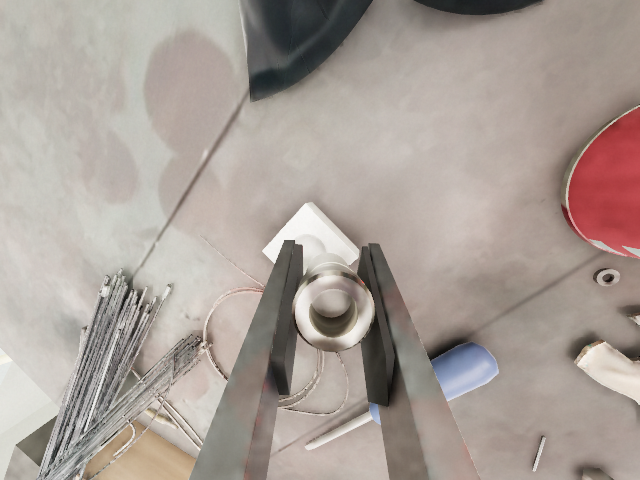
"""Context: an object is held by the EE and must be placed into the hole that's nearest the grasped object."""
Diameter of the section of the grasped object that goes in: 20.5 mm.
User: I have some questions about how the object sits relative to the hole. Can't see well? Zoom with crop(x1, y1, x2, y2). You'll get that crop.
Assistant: crop(230, 180, 390, 340)
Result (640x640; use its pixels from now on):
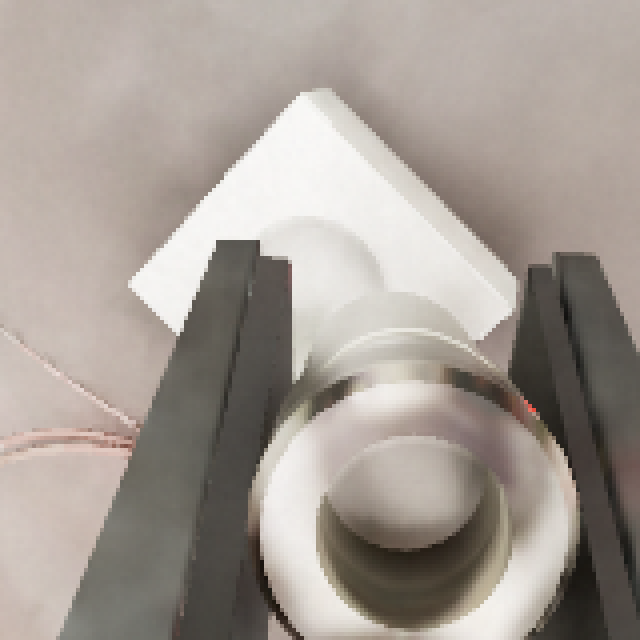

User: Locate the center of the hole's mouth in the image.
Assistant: [309, 292]

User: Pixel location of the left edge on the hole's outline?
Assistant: [234, 287]

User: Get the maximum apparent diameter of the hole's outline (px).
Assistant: 157 px

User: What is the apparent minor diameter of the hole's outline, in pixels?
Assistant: 145 px

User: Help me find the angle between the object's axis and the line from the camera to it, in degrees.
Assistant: 13 degrees

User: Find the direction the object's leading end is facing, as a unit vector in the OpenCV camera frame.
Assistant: [0.00, -0.05, 1.00]

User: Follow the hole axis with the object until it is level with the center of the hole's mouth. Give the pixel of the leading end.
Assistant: [420, 316]

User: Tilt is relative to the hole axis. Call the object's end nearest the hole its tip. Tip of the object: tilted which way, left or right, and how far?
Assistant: 12° to the left

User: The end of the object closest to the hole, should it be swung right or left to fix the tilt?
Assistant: It should be swung right.

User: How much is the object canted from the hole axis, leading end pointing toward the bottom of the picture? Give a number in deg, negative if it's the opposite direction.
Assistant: 10

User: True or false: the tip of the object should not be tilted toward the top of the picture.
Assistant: False

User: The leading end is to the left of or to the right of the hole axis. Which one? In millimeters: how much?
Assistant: Right, 16.8 mm

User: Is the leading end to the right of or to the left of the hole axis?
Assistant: Right

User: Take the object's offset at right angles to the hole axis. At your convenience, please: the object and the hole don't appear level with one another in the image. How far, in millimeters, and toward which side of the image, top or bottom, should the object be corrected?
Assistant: Toward the top, 2.6 mm
